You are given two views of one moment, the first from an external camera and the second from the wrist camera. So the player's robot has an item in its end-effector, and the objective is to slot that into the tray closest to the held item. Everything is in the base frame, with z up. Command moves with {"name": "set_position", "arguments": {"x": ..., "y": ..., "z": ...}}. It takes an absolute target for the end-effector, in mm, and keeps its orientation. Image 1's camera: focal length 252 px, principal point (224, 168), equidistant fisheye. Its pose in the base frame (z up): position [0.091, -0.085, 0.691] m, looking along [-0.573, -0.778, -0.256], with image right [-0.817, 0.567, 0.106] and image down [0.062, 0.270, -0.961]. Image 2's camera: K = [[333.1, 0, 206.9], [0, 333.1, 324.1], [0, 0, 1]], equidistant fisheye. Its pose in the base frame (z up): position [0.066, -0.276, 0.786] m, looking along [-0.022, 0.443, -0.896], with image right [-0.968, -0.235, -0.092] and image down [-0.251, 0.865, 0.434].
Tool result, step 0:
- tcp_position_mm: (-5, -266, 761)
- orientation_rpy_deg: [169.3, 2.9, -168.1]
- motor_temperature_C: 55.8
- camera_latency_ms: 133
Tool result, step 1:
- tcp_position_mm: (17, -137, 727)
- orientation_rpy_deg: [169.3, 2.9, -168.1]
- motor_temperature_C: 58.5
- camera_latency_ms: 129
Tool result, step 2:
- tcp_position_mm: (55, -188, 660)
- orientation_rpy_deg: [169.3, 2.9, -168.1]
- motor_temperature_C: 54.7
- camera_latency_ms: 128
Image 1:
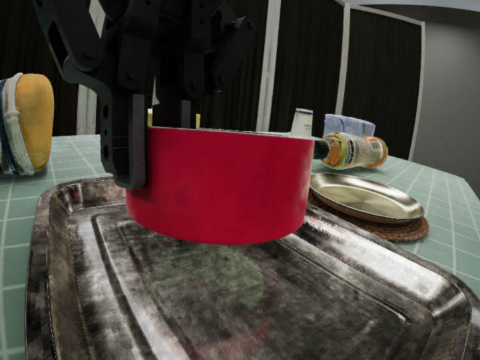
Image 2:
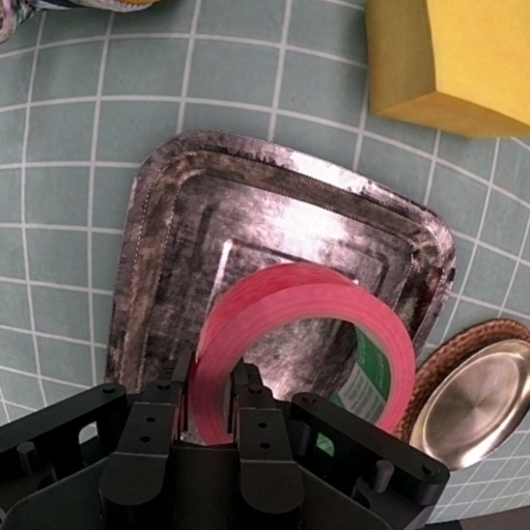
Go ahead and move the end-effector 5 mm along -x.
{"name": "set_position", "arguments": {"x": 50, "y": -188, "z": 660}}
